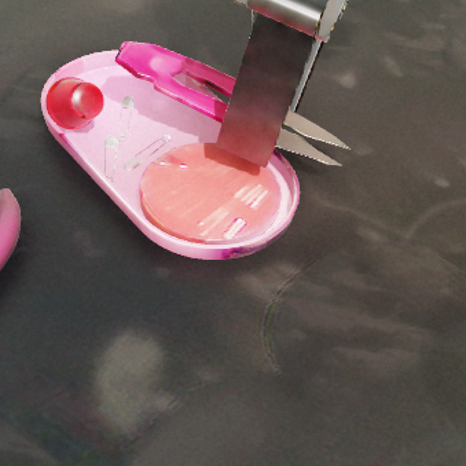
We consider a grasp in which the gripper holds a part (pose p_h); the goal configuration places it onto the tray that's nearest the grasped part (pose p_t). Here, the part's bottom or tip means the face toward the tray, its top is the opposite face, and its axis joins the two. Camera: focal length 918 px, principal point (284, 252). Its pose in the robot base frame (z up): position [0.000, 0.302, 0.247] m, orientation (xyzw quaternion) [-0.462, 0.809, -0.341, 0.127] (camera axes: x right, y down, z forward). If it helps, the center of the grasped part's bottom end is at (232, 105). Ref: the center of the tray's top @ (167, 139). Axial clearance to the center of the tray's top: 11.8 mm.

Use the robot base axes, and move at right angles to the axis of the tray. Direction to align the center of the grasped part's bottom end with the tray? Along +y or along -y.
+y
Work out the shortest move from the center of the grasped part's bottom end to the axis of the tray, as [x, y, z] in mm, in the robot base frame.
[5.1, 25.6, 0.0]
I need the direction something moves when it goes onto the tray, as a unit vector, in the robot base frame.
[0.00, 0.00, -1.00]
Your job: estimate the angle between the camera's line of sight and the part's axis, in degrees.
46.2°
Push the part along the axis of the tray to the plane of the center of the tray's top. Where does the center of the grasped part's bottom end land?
(230, 128)
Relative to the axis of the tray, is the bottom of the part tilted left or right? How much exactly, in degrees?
Left, 10.8°
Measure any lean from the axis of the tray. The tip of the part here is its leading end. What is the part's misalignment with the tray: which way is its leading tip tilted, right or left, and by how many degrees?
Left, 10.8 degrees
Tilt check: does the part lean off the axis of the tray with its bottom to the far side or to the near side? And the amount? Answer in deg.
Far side, 6.6°
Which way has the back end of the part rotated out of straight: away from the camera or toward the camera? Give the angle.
Toward the camera, 6.6°
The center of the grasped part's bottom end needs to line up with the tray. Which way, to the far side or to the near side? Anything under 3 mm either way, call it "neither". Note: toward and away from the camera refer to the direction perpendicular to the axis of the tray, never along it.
Near side
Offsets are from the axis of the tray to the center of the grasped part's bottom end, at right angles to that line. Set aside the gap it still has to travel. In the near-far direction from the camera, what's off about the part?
It's too far from the camera.
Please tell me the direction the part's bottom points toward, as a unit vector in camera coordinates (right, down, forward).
[-0.30, 0.56, 0.77]
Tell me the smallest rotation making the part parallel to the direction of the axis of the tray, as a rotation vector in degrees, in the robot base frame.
[-6, 11, 0]
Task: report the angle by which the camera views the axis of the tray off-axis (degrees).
49.0°
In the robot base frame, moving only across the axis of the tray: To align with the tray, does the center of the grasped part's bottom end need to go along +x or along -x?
+x
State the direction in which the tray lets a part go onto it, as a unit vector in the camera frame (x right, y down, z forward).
[-0.11, 0.67, 0.74]
